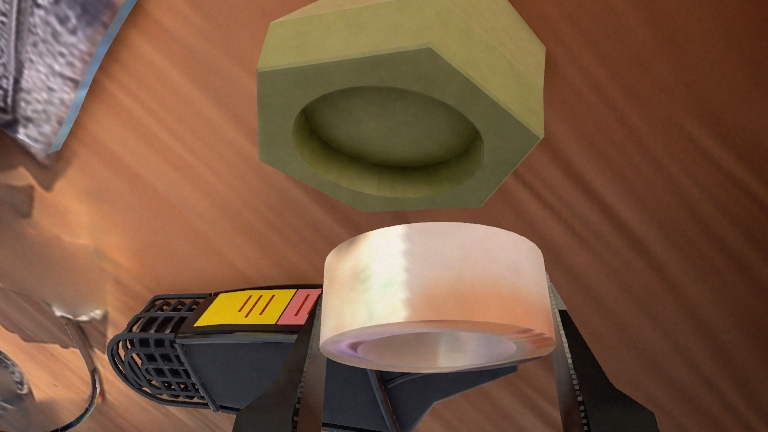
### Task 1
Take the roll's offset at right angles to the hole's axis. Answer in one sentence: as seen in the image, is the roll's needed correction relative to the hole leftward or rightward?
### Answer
Its needed correction is leftward.
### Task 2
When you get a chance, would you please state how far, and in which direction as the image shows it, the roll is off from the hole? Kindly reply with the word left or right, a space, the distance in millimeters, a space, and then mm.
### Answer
right 14.2 mm
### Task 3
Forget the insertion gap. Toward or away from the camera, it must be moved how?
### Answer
Away from the camera
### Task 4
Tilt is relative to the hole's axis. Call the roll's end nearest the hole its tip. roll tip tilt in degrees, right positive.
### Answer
-7
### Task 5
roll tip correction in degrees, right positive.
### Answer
7
